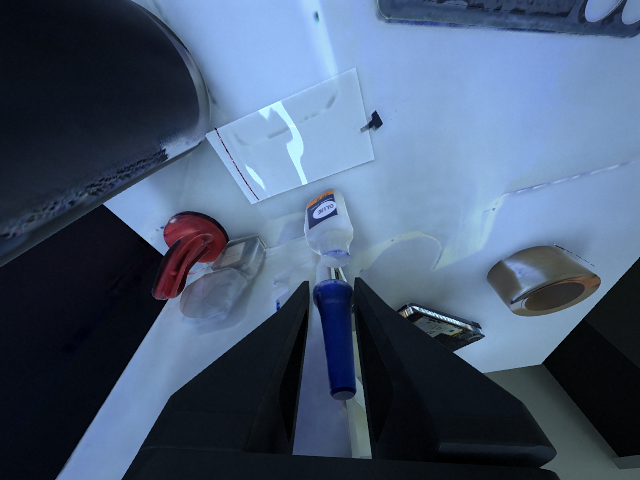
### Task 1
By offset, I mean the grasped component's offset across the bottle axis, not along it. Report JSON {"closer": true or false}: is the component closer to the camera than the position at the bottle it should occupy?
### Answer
{"closer": false}

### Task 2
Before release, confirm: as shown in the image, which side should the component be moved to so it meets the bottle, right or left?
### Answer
Right

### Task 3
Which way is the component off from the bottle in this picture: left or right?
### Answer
left

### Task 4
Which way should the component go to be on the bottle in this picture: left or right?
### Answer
right

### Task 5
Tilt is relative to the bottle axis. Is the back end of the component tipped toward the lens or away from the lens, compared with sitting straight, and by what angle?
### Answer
Toward the lens, 6°

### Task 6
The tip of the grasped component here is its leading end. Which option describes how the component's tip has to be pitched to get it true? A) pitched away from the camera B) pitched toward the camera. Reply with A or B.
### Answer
B
